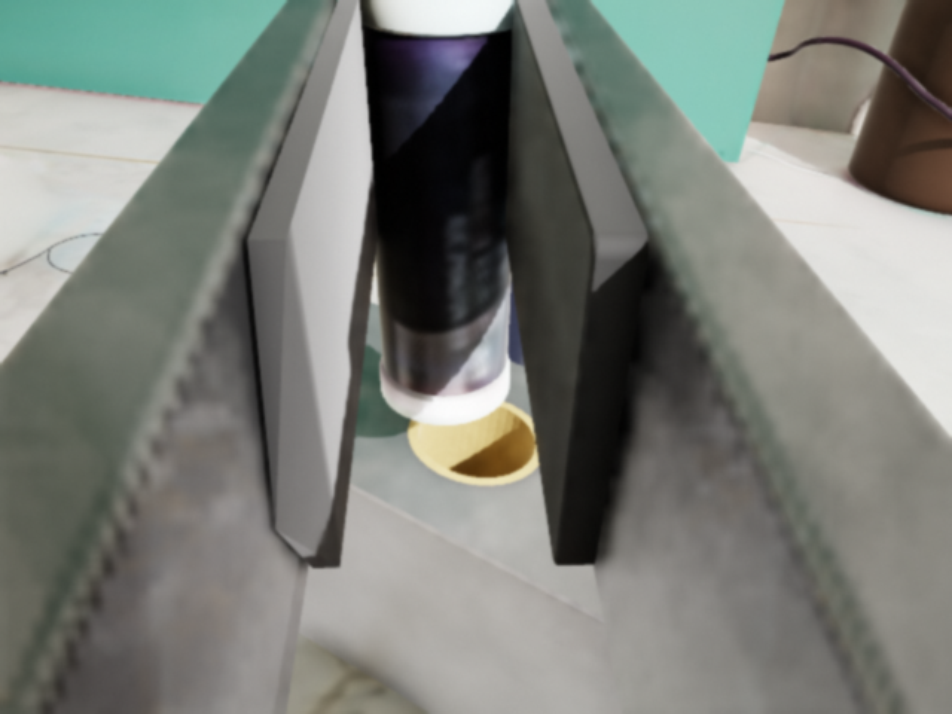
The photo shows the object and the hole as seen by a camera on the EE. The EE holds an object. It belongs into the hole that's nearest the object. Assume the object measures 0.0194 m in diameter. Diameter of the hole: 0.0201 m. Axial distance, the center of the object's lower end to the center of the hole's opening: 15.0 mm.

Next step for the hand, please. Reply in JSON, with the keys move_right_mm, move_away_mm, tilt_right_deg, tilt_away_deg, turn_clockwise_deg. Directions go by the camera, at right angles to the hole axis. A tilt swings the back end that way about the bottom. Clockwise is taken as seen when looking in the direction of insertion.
{"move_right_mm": 6.3, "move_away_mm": 7.1, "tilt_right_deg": 7, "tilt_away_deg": 3, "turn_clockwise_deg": 0}
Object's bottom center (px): [445, 385]
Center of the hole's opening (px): [477, 436]
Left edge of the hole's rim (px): [418, 427]
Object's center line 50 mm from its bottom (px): [441, 39]
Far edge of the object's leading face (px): [452, 348]
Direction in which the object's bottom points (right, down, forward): [-0.01, 0.80, 0.59]
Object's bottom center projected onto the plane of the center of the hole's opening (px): [435, 458]
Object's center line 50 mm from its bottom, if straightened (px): [493, 40]
